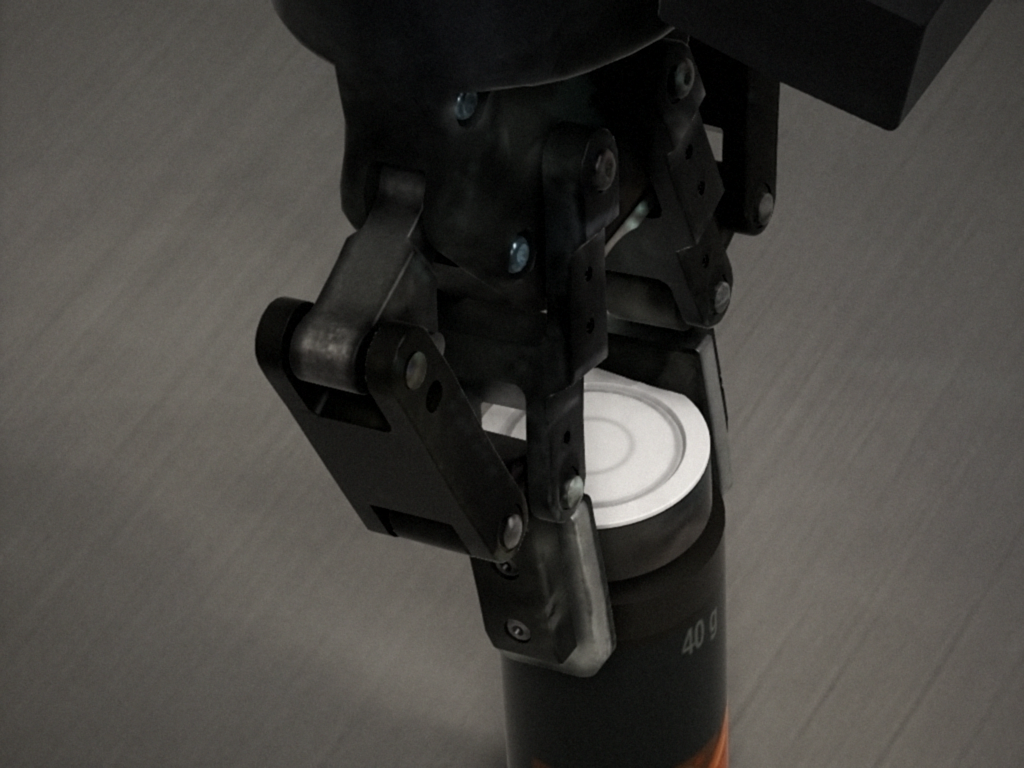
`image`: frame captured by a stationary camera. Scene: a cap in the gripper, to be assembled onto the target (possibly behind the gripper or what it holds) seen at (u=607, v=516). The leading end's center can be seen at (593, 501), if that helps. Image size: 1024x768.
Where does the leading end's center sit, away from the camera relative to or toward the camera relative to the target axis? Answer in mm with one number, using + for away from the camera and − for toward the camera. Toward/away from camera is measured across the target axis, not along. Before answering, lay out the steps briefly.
Leading end at (593, 501), target at (607, 516)
Gap along the axis ≈ 3.2 mm
Pushed straight on, it lands at (594, 514)
Its miss has a component of 3.5 px away from the camera
Scale that way ≈ 4.27 px/mm
Offset = 3.5 / 4.27 = 0.8 mm
Final answer: 0.8

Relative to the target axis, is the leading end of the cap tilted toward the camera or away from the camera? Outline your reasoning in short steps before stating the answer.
Leading end at (593, 501)
10 mm back along its center line: (590, 457)
If it were straight, that would be at (591, 461)
The difference has a component of 3.6 px away from the camera
At about 4.27 px/mm, that's 3.6 / 4.27 = 0.8 mm
Its top leans asin(0.8 / 10) = 5° that way, so its leading end points toward the camera
Final answer: Toward

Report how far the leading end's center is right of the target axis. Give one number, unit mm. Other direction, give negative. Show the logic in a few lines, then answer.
Leading end at (593, 501), target at (607, 516)
Gap along the axis ≈ 3.2 mm
Pushed straight on, it lands at (594, 514)
Its miss has a component of 13.0 px left
Scale that way ≈ 5.84 px/mm
Offset = 13.0 / 5.84 = 2.2 mm
Final answer: -2.2
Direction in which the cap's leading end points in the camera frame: [0.06, 0.76, 0.65]
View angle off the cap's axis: 48 degrees
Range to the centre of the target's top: 69.4 cm
